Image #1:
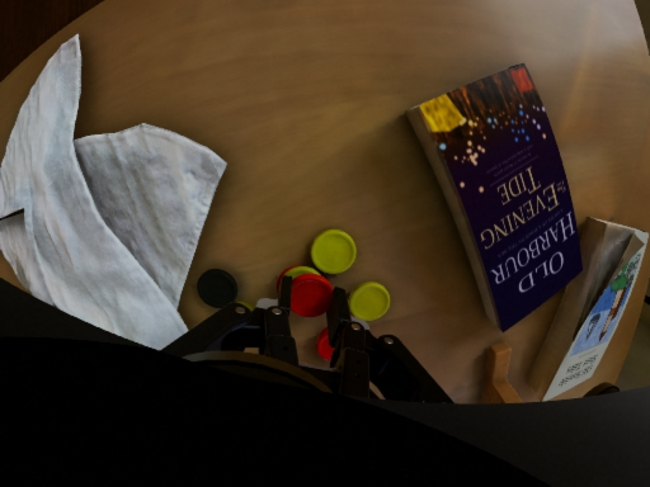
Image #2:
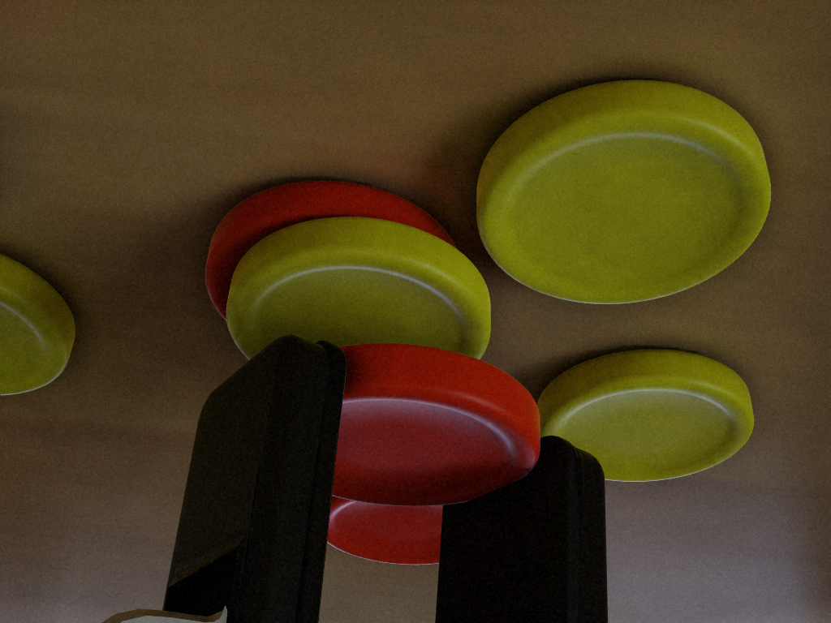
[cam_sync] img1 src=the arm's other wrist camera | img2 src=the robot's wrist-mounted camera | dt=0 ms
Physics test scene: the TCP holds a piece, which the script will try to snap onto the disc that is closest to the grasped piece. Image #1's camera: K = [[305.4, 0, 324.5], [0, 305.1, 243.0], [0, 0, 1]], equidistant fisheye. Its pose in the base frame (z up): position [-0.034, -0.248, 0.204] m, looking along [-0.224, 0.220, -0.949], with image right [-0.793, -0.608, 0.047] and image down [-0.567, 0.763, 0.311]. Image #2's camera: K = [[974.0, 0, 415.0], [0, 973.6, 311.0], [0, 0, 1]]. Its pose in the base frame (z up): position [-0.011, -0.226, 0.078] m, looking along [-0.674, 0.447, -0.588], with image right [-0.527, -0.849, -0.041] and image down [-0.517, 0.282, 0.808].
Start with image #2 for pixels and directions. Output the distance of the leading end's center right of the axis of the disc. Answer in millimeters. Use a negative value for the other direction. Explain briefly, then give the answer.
Leading end at [398, 410], disc at [357, 336]
Gap along the axis ≈ 10.0 mm
Pushed straight on, it lands at [403, 338]
Its miss has a component of 45.2 px right
Scale that way ≈ 8.34 px/mm
Offset = 45.2 / 8.34 = 5.4 mm
Answer: +5.4
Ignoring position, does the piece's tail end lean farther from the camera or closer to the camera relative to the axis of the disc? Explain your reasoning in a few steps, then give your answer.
Leading end at [398, 410]
10 mm back along its center line: [393, 493]
If it were straight, that would be at [394, 490]
The difference has a component of 2.5 px farther from the camera
At about 4.05 px/mm, that's 2.5 / 4.05 = 0.6 mm
Its tail end leans asin(0.6 / 10) = 3° that way, so its leading end points closer to the camera
Answer: Farther
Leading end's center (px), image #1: [309, 293]
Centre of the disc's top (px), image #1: [302, 289]
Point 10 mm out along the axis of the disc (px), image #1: [302, 296]
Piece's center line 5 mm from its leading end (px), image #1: [309, 297]
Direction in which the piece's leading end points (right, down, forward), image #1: [-0.06, -0.37, 0.93]
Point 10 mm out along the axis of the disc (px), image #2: [351, 408]
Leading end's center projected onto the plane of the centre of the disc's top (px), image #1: [309, 287]
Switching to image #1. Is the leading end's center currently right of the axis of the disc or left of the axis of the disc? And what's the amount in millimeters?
5.0 mm right
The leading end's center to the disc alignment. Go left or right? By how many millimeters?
5.0 mm left
